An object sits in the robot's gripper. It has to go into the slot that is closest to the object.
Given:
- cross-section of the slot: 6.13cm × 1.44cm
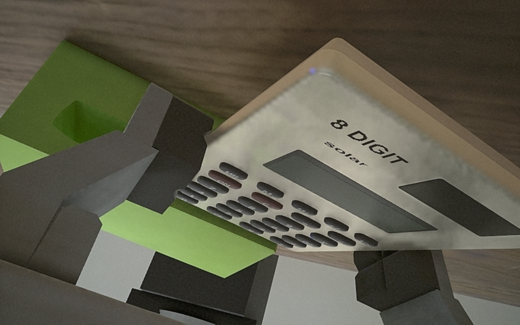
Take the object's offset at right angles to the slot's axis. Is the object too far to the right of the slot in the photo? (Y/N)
Y
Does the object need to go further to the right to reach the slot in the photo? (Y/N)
N
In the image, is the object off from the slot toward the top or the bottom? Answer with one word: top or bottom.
bottom
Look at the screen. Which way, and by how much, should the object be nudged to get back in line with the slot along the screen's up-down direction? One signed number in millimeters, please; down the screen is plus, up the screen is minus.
-20.7 mm
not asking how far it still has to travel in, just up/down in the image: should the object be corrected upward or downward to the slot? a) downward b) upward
b
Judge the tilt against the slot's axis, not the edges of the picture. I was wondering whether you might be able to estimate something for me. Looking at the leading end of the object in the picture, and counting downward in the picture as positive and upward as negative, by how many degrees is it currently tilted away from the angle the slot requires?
-12°
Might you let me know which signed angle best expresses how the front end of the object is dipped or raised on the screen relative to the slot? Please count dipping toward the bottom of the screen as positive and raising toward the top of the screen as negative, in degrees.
-12°
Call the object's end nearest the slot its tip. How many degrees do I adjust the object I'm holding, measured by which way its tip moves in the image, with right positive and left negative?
6°
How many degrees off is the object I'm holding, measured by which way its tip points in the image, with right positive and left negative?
-6°
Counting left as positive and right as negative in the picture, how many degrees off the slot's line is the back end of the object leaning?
-6°
